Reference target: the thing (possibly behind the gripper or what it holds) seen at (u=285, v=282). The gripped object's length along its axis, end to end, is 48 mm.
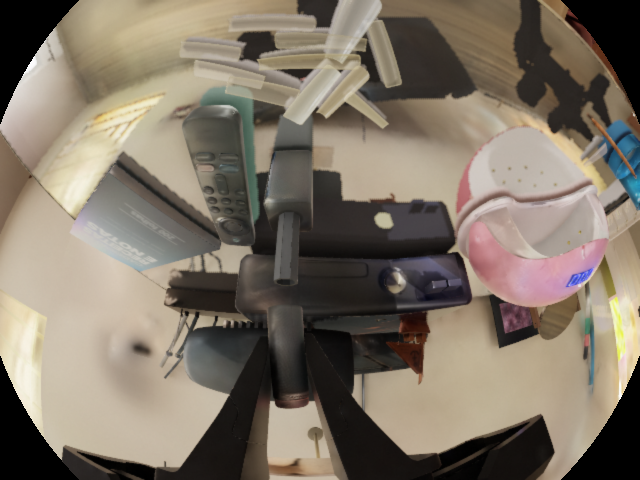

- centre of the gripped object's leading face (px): [284, 308]
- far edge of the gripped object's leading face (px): [284, 312]
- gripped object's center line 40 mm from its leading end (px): [290, 391]
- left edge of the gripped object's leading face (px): [266, 309]
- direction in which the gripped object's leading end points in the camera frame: [-0.10, -0.87, 0.48]
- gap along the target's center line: 14.3 mm
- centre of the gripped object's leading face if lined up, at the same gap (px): [284, 309]
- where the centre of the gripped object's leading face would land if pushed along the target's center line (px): [285, 281]
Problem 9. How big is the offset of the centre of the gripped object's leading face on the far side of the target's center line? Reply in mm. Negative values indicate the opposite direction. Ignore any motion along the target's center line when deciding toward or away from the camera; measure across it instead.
-1.9
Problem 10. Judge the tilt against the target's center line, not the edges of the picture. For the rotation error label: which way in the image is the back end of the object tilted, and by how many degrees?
Right, 5°
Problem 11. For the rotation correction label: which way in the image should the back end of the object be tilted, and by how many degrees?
Left, 5°
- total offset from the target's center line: 1.9 mm
